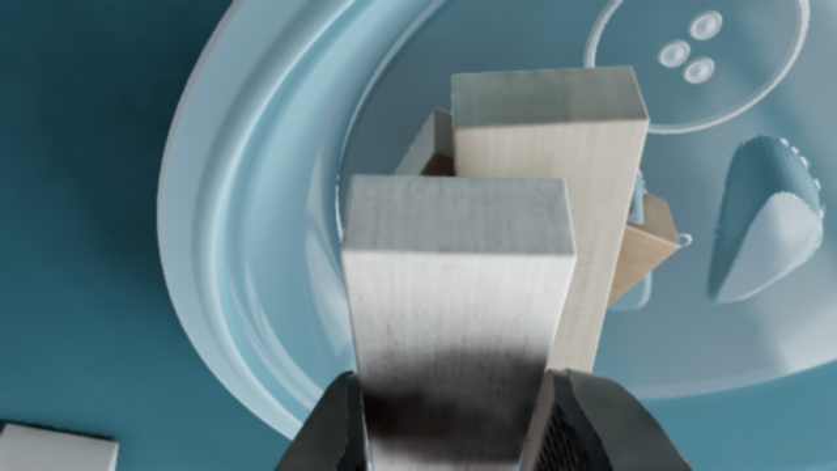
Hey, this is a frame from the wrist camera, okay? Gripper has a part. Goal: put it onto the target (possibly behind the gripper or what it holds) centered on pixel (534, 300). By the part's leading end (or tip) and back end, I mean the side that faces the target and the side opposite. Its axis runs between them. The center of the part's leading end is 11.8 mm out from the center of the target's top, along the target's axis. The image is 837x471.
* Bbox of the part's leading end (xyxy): [350, 172, 565, 446]

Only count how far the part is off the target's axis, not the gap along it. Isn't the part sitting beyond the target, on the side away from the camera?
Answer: No

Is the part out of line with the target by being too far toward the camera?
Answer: Yes
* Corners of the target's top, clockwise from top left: (450,129), (652,120), (585,404), (464,406)
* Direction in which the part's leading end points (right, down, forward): [0.03, -0.76, 0.65]

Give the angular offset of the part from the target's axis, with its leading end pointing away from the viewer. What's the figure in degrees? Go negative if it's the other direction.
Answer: -1
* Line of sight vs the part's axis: 59°

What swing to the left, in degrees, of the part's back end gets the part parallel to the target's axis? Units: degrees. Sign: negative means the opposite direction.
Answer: -1
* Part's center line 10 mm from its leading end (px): (447,394)
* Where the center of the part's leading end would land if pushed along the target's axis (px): (447,295)

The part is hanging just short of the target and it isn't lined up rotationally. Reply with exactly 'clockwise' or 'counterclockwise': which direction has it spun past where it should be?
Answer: clockwise

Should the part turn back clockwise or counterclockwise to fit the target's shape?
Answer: counterclockwise
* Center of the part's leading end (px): (447,345)
